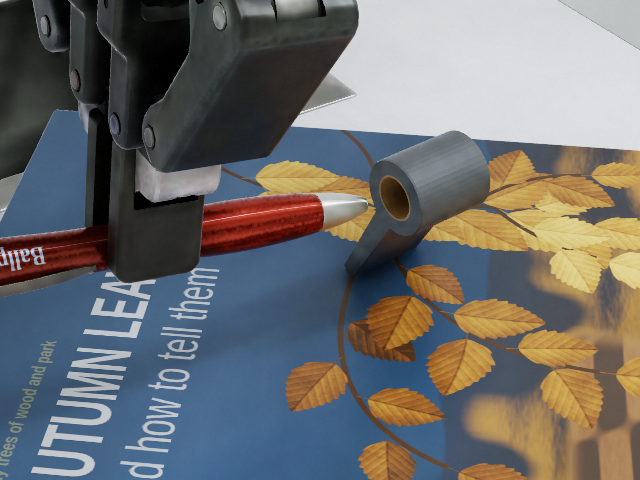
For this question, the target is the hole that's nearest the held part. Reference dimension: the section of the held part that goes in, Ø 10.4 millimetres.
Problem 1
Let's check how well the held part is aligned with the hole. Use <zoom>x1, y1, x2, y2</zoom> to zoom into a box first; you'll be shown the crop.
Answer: <zoom>210, 80, 440, 310</zoom>
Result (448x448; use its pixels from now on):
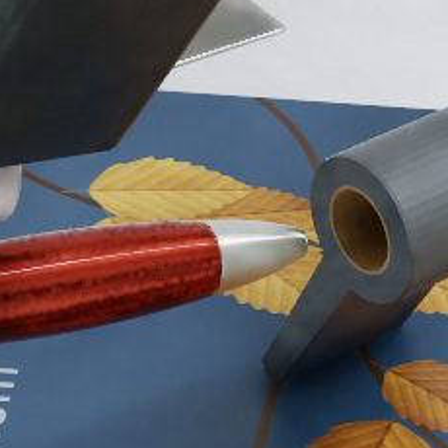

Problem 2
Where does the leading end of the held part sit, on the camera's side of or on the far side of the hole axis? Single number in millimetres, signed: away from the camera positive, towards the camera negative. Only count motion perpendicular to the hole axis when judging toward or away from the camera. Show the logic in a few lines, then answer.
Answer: Leading end at (302, 241), hole at (359, 230)
Gap along the axis ≈ 10.5 mm
Pushed straight in, it lands at (362, 215)
Its miss has a component of 8.1 px towards the camera
Scale that way ≈ 4.01 px/mm
Offset = 8.1 / 4.01 = 2.0 mm
So: -2.0

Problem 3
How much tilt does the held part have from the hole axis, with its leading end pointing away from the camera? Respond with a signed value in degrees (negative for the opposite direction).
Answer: -2

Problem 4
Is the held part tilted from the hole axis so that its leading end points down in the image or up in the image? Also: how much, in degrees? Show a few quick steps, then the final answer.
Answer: Leading end at (302, 241)
30 mm back along its center line: (104, 275)
If it were straight, that would be at (122, 320)
The difference has a component of 48.2 px up in the image
At about 7.69 px/mm, that's 48.2 / 7.69 = 6.3 mm
Its rear end leans asin(6.3 / 30) = 12° that way, so its leading end points down in the image
So: Down, 12°
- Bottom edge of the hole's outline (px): (377, 270)
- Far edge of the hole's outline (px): (338, 239)
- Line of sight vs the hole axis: 57°
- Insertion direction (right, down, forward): [0.79, -0.35, 0.50]
